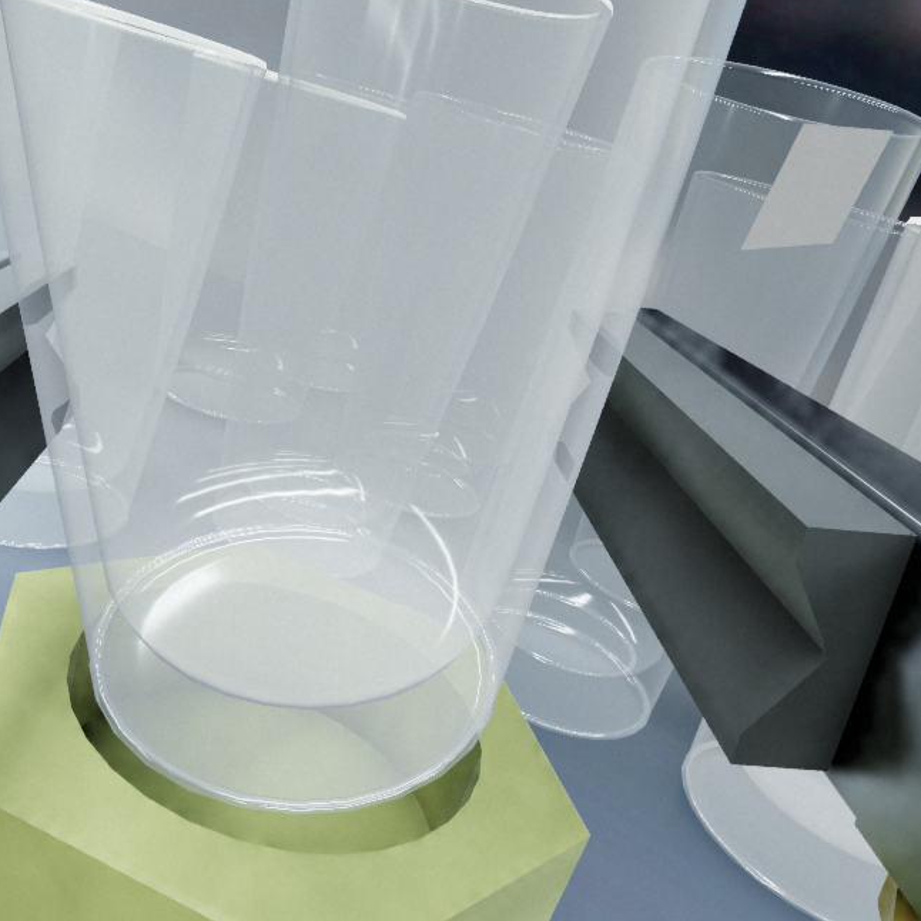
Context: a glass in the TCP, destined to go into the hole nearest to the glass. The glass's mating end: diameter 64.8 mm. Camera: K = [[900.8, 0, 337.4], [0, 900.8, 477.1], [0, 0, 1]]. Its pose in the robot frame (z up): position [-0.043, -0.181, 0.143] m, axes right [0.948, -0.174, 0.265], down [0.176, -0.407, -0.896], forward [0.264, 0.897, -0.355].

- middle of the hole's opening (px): (281, 691)
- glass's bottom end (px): (297, 651)
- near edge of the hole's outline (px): (236, 839)
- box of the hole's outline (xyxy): [66, 581, 480, 854]
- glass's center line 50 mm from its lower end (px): (320, 358)
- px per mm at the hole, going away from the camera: 3.7
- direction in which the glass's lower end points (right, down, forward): [-0.08, 0.84, 0.54]
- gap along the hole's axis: 8.1 mm
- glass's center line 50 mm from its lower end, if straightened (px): (389, 346)
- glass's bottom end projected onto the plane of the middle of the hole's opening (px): (284, 693)
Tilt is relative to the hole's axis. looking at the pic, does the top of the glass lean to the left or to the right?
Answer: left
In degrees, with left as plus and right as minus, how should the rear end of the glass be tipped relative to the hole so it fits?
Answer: -9.0°
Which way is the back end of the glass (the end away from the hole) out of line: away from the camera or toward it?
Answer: Toward it
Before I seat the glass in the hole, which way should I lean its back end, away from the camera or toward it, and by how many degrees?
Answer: Away from the camera, by 12.4 degrees.
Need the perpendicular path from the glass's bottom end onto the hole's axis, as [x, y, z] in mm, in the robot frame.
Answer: [-0.5, 0.4, 0.0]
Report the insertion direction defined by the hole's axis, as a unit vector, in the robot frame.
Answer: [0.00, 0.00, -1.00]
